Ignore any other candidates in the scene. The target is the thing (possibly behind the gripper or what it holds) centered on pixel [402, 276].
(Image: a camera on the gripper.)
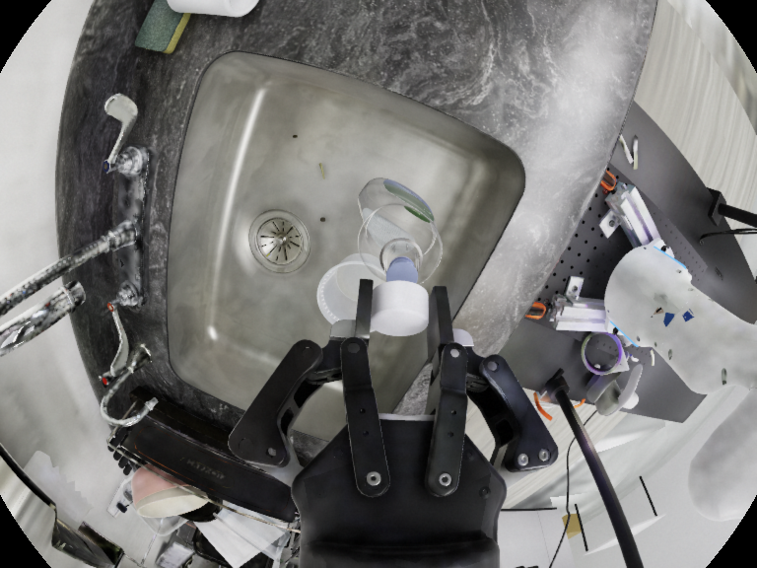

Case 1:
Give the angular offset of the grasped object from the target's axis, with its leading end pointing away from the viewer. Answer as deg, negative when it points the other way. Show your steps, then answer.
Leading end at (399, 296)
10 mm back along its center line: (399, 312)
If it were straight, that would be at (399, 305)
The difference has a component of 8.3 px away from the viewer
At about 1.62 px/mm, that's 8.3 / 1.62 = 5.1 mm
Its back end leans asin(5.1 / 10) = 31° that way, so its leading end points toward the viewer
Answer: -31
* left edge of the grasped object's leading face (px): (370, 296)
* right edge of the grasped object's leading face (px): (428, 296)
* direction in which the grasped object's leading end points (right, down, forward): [0.05, -0.83, 0.55]
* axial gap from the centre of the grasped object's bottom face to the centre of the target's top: 27.3 mm
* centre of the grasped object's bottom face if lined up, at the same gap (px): (403, 296)
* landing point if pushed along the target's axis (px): (398, 276)
